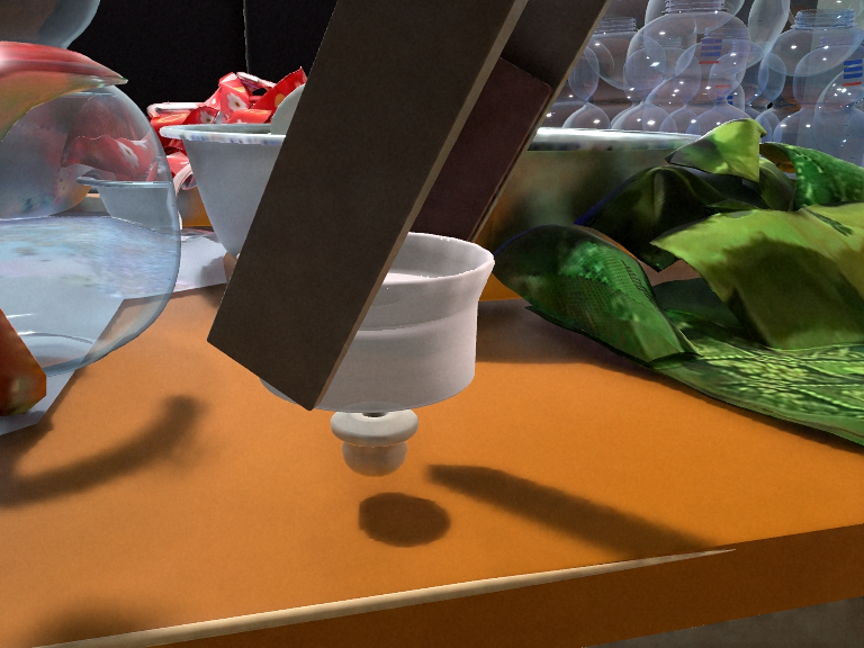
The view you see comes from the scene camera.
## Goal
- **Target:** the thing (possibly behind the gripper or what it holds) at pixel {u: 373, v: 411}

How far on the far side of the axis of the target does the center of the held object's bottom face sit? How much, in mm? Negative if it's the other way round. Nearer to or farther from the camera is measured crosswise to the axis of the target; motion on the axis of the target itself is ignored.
+2.3
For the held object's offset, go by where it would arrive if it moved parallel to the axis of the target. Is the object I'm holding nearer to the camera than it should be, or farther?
It's farther than it should be.
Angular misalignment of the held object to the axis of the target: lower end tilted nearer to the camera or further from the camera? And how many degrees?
1° further
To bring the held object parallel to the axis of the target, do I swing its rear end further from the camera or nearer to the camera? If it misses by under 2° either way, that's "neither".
neither
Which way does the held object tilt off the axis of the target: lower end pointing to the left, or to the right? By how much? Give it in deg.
0°
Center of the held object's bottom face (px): (367, 369)
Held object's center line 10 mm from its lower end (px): (367, 320)
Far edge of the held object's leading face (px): (368, 335)
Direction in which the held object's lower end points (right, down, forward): [-0.02, 0.95, 0.30]
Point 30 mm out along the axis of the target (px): (372, 259)
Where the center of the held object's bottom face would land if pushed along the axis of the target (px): (368, 406)
